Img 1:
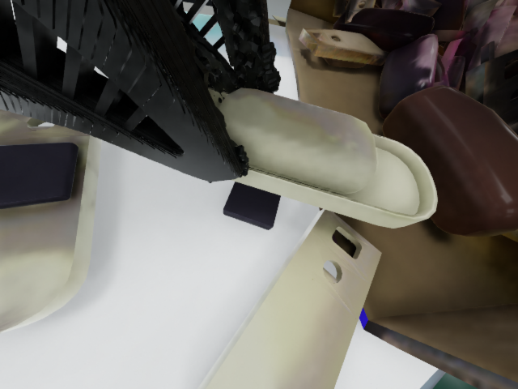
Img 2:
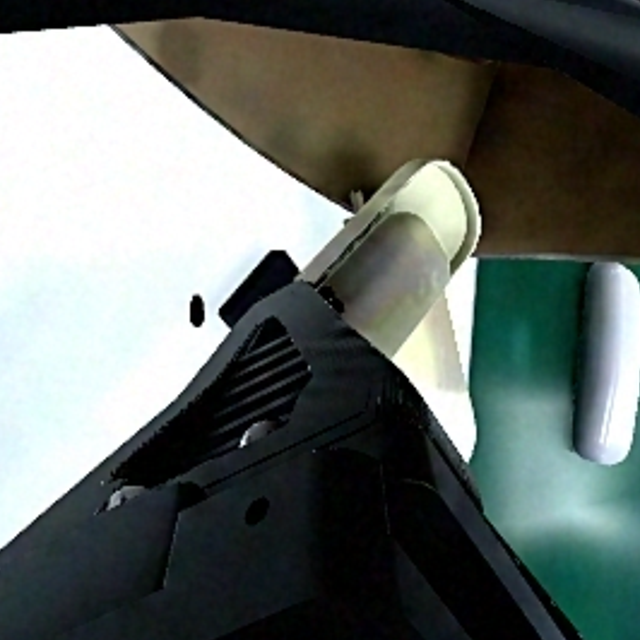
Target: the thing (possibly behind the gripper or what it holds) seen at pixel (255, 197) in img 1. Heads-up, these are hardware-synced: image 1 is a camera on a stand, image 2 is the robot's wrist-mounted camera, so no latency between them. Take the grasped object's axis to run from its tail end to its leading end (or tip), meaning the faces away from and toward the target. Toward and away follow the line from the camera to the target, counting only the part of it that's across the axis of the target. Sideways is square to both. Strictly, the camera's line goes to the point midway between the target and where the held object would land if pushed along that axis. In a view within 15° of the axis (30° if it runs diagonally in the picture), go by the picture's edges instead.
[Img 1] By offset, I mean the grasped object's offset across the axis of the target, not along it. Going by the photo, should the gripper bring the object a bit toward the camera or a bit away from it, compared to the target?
A bit toward the camera, 4.3 mm.
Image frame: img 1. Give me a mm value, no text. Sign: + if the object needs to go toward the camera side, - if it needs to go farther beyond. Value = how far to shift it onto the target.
4.3
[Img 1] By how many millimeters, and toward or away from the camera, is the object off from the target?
4.3 mm away from the camera.
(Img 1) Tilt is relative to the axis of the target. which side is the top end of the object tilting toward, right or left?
left
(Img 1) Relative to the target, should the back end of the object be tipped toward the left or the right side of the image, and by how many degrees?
Toward the right side, 7 degrees
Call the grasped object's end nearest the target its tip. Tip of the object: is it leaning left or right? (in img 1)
Right.
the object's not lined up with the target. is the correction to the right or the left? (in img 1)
to the right
